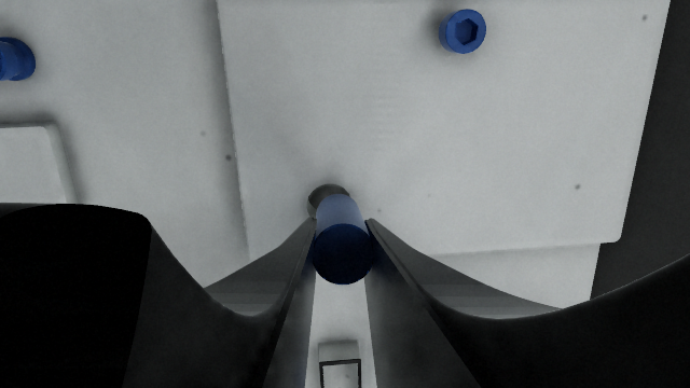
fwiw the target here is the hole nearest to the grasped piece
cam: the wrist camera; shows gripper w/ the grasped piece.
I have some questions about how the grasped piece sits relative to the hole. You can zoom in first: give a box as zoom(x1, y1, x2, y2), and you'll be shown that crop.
zoom(220, 160, 400, 340)
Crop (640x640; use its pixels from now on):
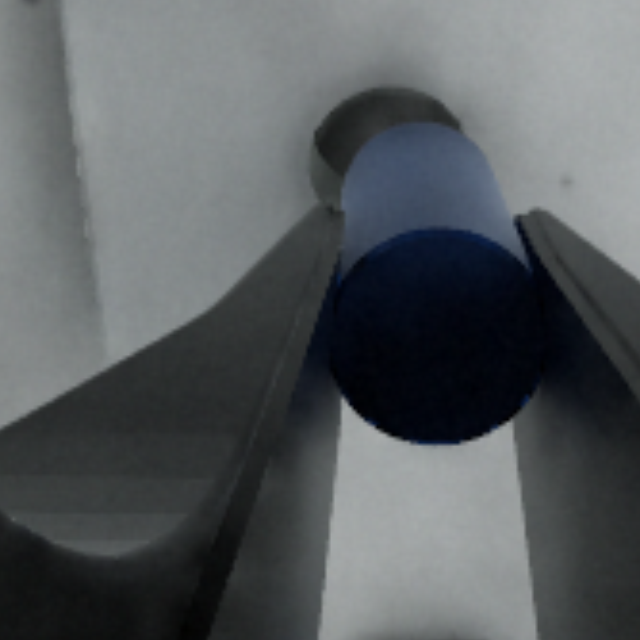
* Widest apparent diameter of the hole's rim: 161 px
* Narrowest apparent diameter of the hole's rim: 147 px
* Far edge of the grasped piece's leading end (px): (430, 272)
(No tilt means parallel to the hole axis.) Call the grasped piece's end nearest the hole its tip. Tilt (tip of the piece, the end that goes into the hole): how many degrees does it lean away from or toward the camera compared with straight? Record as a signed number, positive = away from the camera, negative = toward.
11°
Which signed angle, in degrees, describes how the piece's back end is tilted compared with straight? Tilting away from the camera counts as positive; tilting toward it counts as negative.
-11°
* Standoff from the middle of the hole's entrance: 4.6 mm
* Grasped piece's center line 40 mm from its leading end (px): (433, 302)
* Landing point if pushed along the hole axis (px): (417, 180)
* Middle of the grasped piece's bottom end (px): (420, 197)
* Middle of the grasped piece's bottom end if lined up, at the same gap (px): (391, 180)
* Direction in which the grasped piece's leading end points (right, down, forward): [-0.04, -0.15, 0.99]
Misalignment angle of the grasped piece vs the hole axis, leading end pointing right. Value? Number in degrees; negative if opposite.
+1
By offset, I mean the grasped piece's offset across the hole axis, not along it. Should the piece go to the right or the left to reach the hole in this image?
The left
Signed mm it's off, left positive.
-2.6 mm
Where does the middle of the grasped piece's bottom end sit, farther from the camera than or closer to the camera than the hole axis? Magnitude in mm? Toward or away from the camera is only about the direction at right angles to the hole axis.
Farther, 2.3 mm
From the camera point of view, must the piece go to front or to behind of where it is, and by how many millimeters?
To front, 2.3 mm
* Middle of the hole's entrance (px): (389, 163)
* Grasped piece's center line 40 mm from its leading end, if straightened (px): (453, 395)
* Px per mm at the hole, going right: 9.5
